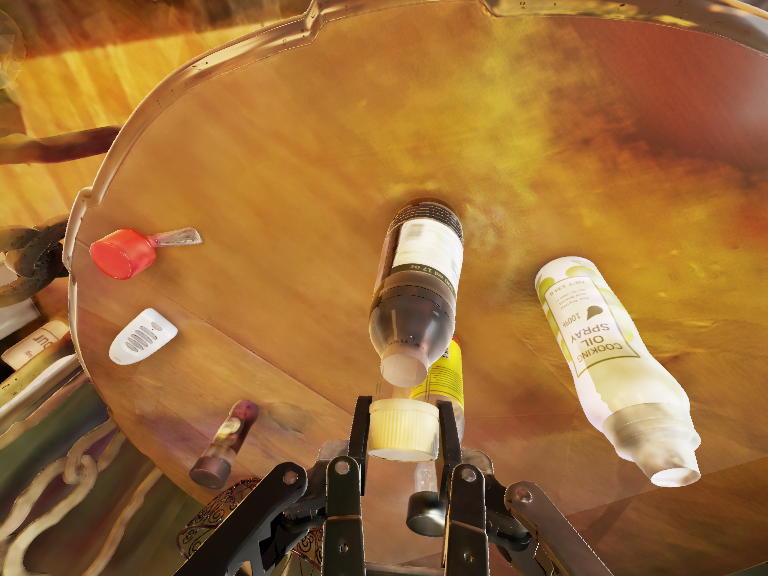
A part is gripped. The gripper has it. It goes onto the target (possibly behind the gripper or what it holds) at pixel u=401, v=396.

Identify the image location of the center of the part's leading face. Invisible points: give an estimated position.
(403, 409)

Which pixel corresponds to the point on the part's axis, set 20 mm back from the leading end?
(401, 456)

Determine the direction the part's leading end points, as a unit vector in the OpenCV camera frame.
[0.08, -0.82, 0.57]

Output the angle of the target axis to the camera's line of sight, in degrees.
51°

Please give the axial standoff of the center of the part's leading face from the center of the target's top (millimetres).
8.2 mm

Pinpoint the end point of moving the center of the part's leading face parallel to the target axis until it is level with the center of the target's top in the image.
(405, 396)

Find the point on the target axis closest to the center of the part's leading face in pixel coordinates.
(399, 410)

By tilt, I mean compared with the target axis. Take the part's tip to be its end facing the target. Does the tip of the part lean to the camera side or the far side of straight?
It leans to the camera side, by 22°.

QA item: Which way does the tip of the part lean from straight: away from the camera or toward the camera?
The tip leans 22° toward the camera.
